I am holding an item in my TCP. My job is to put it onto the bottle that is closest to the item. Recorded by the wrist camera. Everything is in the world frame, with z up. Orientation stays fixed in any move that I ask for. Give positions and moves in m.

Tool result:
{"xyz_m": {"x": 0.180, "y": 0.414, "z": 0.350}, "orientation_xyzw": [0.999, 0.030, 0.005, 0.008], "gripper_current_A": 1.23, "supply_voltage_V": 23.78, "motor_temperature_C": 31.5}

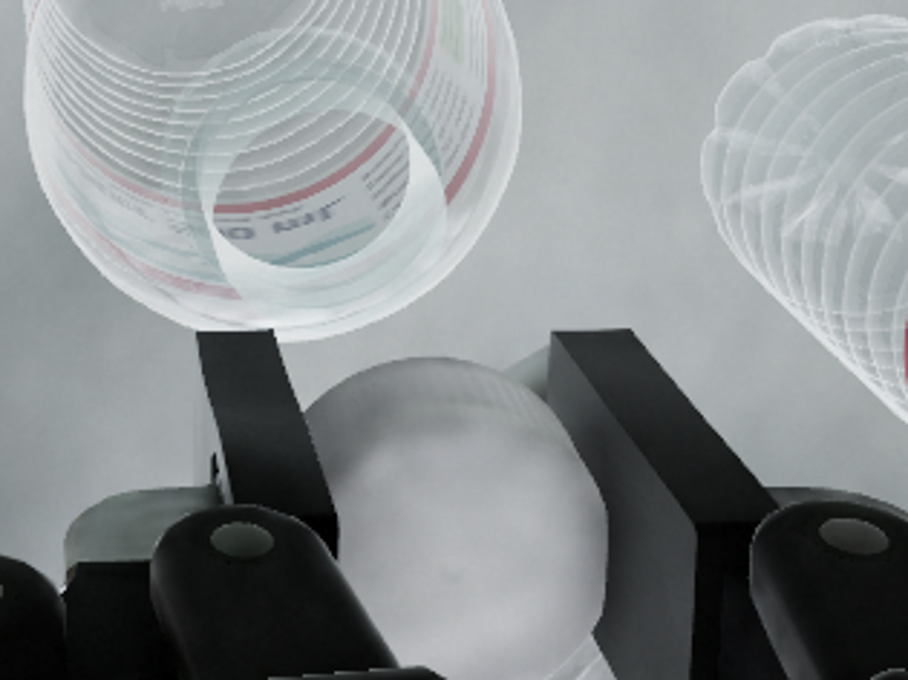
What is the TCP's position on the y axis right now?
0.414 m

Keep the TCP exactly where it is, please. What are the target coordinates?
{"x": 0.180, "y": 0.414, "z": 0.350}
